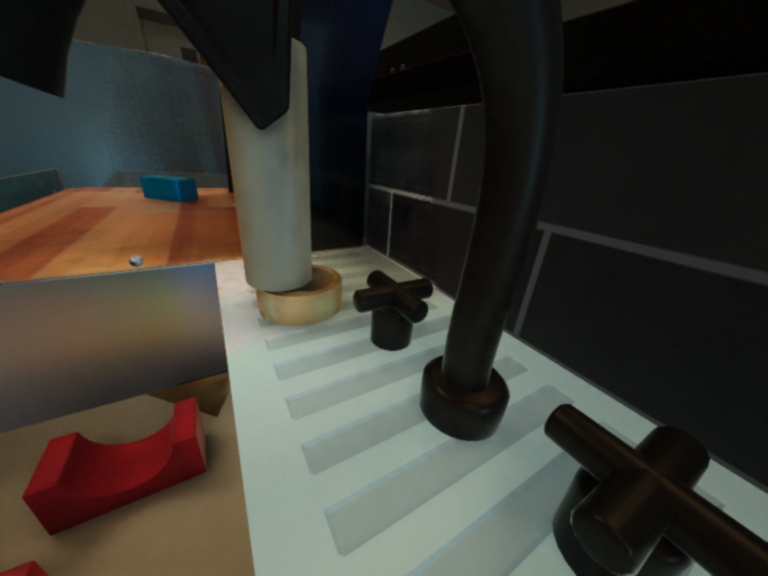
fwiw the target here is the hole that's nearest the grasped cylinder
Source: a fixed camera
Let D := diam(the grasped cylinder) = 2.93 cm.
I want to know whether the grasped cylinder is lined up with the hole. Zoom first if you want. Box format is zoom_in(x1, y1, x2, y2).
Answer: zoom_in(170, 70, 410, 310)
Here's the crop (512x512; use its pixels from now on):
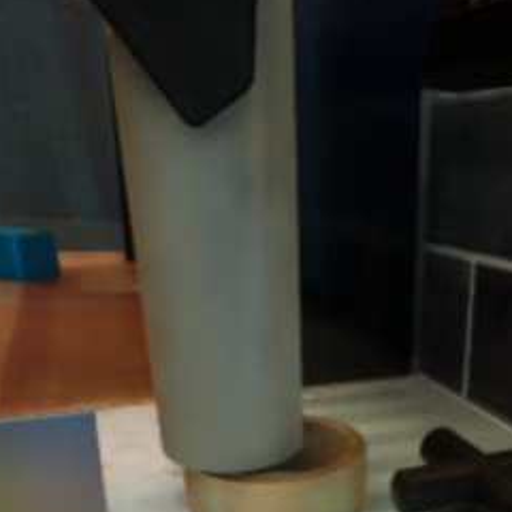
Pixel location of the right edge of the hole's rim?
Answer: (348, 439)
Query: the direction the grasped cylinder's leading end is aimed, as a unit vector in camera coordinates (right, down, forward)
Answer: [-0.09, 0.89, 0.44]
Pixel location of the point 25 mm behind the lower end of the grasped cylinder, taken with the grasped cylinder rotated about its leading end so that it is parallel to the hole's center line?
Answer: (224, 331)
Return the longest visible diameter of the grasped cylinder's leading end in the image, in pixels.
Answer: 141
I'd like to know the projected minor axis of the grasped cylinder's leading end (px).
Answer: 55
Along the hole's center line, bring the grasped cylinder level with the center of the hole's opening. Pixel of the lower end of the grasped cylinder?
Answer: (235, 449)
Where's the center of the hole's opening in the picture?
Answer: (277, 444)
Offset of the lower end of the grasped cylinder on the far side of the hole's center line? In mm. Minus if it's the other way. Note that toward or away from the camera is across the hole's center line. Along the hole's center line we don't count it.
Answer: -1.8
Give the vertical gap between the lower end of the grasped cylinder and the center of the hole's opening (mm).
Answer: 1.4
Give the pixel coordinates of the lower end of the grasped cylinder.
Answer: (235, 444)
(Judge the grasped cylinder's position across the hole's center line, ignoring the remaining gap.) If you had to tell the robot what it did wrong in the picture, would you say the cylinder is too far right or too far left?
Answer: I'd say it's too far left.
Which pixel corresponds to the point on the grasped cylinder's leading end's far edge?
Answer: (234, 419)
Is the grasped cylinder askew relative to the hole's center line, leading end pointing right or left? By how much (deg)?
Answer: 0.9 degrees left
